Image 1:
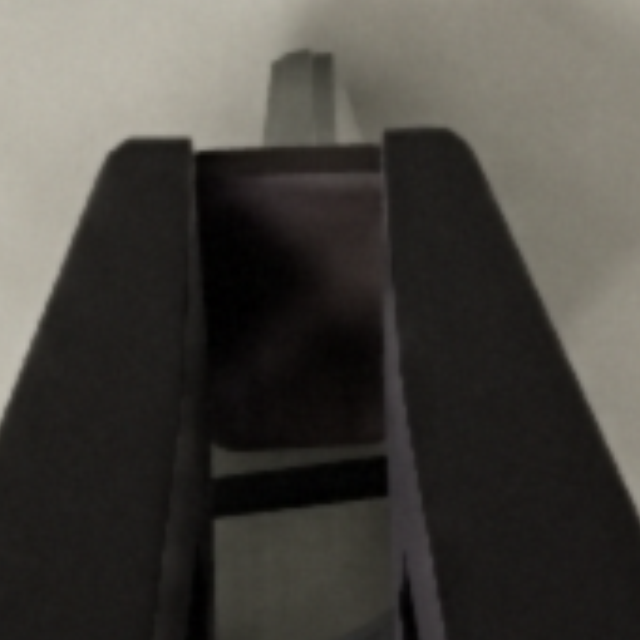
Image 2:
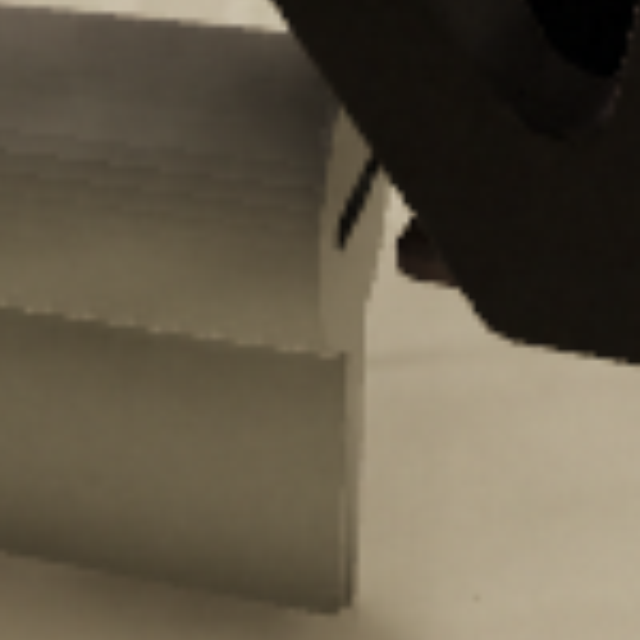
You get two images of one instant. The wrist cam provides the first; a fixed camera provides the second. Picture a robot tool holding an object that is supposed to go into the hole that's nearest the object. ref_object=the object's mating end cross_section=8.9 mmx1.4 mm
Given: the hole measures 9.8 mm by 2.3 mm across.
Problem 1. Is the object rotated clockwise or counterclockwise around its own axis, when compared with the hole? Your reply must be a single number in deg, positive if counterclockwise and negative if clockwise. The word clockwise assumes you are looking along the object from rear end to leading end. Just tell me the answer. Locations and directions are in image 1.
+1.1
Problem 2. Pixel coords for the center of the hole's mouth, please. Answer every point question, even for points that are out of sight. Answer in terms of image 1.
(285, 488)
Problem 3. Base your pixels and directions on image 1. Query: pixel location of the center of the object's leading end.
(302, 436)
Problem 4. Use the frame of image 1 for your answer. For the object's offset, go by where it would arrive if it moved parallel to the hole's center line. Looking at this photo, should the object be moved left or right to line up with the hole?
It should be moved left.
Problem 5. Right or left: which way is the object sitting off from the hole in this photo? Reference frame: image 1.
right
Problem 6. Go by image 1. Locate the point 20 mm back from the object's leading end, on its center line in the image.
(280, 163)
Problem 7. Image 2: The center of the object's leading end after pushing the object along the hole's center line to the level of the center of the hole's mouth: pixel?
(350, 213)
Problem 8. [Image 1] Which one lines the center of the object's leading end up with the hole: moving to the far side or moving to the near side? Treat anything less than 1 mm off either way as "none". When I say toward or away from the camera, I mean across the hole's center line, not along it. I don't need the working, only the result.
none
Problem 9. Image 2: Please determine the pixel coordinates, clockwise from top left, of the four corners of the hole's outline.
(378, 136), (378, 172), (336, 264), (336, 227)
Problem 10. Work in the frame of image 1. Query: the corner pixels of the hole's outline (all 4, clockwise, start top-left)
(184, 481), (390, 454), (390, 496), (181, 522)
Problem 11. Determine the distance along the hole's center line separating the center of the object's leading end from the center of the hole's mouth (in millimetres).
3.7 mm
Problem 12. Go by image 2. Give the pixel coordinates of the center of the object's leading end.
(414, 222)
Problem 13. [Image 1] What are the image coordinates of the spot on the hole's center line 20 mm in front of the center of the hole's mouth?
(164, 199)
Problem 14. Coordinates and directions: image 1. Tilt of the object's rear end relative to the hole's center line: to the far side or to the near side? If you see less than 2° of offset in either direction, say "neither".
Near side
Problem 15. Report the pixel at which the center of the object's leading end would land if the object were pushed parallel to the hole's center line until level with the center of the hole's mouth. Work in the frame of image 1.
(322, 485)
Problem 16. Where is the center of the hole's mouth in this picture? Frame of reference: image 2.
(358, 198)
